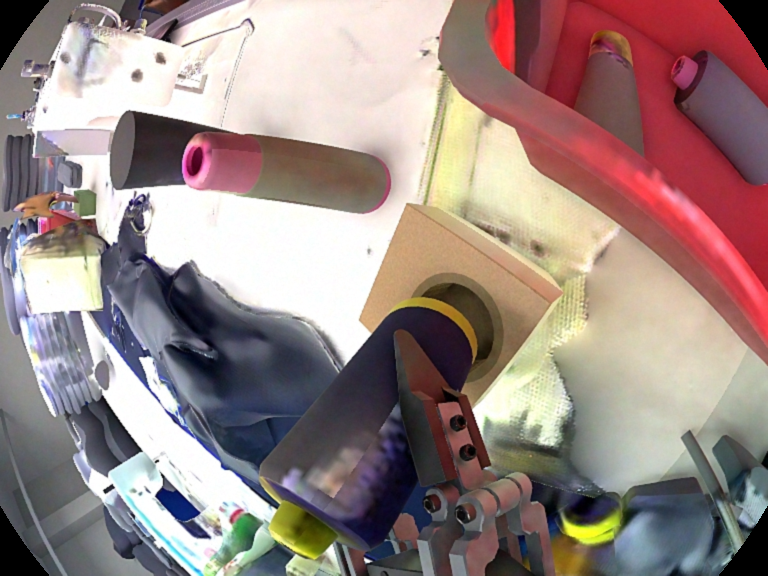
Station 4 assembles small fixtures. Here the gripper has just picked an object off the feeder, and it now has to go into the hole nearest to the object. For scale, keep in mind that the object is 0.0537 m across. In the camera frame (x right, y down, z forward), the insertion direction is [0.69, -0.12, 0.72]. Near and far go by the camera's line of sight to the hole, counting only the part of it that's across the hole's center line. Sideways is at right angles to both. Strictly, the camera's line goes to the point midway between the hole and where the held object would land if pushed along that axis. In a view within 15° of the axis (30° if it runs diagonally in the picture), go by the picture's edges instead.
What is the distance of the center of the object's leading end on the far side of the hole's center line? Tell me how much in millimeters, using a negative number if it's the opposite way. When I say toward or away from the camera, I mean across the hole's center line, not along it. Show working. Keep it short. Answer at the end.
Leading end at [429, 341], hole at [450, 329]
Gap along the axis ≈ 15.2 mm
Pushed straight in, it lands at [444, 334]
Its miss has a component of 7.7 px farther from the camera
Scale that way ≈ 1.41 px/mm
Offset = 7.7 / 1.41 = 5.5 mm
So: +5.5

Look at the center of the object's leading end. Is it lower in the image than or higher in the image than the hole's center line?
Lower

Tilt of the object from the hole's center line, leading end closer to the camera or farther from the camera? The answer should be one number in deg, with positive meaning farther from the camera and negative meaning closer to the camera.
+5

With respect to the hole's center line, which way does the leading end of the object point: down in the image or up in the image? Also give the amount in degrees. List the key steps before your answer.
Leading end at [429, 341]
50 mm back along its center line: [389, 405]
If it were straight, that would be at [361, 369]
The difference has a component of 43.4 px down in the image
At about 2.3 px/mm, that's 43.4 / 2.3 = 18.9 mm
Its tail end leans asin(18.9 / 50) = 22° that way, so its leading end points up in the image
So: Up, 22 deg

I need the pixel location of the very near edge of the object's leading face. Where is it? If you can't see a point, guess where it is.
[468, 321]

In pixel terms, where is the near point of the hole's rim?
[489, 311]
